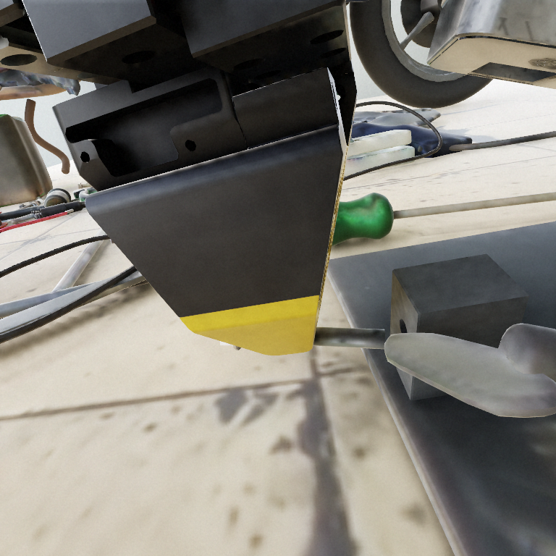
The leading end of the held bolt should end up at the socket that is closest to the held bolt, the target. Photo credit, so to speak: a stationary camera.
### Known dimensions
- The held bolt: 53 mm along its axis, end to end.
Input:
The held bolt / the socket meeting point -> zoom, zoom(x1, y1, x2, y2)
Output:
zoom(310, 280, 460, 430)
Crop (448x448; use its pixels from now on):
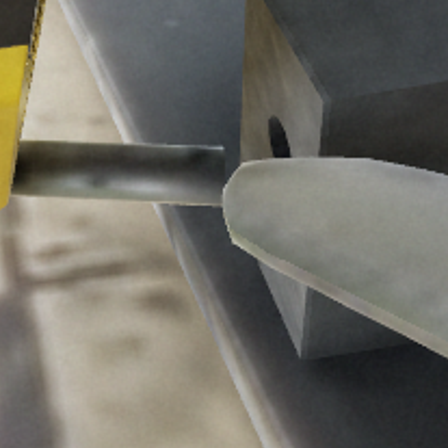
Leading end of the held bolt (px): (223, 176)
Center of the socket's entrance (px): (280, 147)
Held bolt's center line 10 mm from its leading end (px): (125, 172)
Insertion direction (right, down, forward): [0.99, -0.17, -0.02]
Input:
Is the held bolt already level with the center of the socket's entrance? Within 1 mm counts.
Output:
No
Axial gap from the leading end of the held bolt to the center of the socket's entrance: 6 mm
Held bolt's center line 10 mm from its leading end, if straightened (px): (128, 192)
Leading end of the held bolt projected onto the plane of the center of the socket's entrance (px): (279, 167)
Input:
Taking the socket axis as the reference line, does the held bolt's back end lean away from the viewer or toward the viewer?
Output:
Away
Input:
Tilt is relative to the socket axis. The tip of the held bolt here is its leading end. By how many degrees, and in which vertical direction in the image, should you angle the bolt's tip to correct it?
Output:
12° up
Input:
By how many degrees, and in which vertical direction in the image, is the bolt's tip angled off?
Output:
12° down
